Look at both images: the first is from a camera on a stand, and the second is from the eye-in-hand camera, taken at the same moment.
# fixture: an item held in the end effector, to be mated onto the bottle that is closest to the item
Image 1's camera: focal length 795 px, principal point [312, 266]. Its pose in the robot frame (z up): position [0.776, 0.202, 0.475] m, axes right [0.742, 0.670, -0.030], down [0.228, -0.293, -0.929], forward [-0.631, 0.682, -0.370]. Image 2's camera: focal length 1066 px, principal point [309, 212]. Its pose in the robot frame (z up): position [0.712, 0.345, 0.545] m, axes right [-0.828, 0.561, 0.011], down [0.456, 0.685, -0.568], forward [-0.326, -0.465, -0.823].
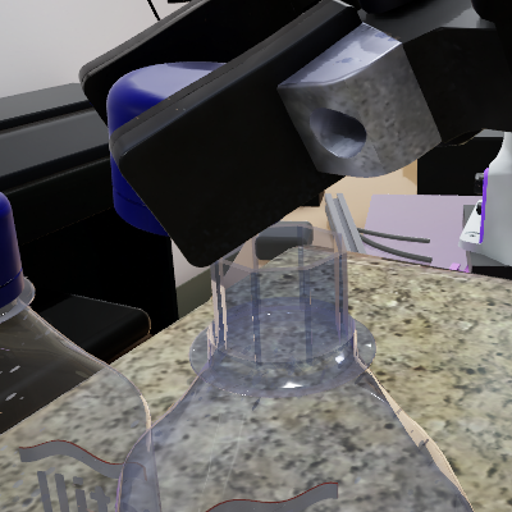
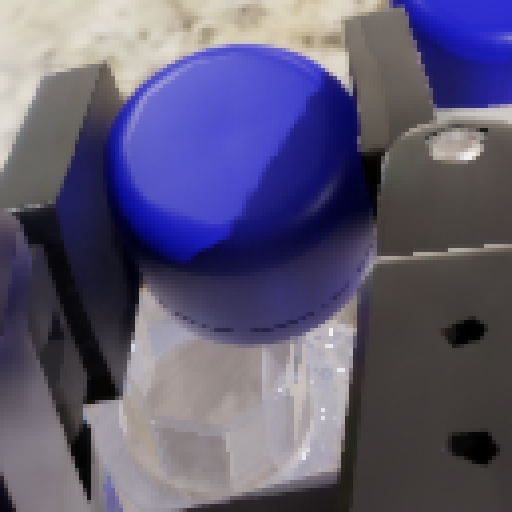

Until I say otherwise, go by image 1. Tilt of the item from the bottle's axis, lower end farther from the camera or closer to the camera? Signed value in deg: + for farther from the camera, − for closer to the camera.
6

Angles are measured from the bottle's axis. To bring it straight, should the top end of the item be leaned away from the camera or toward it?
Lean it 6 degrees away from the camera.

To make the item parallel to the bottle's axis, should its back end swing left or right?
left

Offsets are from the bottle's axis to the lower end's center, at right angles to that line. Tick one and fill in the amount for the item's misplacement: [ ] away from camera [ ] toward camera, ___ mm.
Away from camera, 4.1 mm

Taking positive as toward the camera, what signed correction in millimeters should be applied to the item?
+4.1 mm
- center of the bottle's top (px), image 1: [277, 245]
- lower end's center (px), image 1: [204, 202]
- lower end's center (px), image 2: [257, 235]
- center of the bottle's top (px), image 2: [209, 345]
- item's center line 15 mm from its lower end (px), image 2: [236, 166]
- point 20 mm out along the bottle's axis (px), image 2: [196, 256]
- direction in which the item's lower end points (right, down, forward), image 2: [0.11, 0.52, 0.85]
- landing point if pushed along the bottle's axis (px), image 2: [258, 267]
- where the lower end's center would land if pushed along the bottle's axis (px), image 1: [207, 242]

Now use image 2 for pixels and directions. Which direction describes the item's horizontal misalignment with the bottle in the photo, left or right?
Right

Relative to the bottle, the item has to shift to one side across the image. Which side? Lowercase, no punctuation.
left
